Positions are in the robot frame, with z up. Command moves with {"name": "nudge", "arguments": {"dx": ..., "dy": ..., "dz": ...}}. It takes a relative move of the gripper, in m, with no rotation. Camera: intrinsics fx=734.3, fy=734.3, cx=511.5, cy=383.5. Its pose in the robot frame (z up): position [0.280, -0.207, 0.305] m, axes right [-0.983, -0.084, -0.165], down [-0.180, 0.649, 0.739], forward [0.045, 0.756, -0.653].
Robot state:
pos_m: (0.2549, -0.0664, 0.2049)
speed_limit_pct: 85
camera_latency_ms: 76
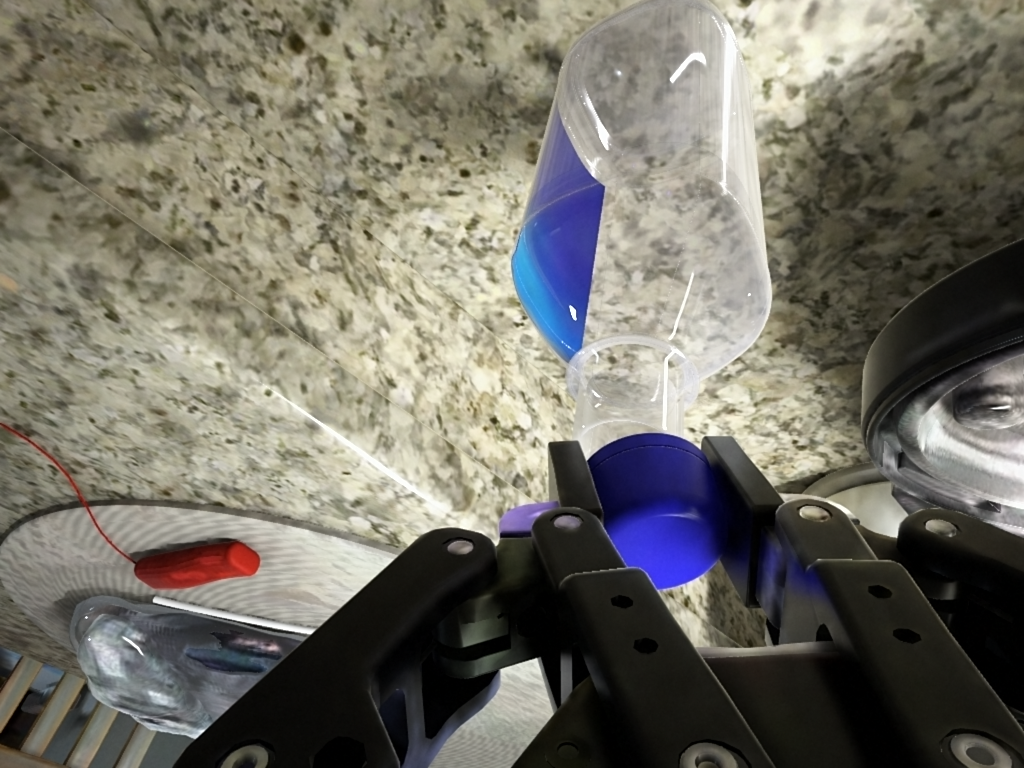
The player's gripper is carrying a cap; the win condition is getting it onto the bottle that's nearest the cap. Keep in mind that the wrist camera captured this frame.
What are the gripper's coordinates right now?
(0.2549, -0.0664, 0.2049)
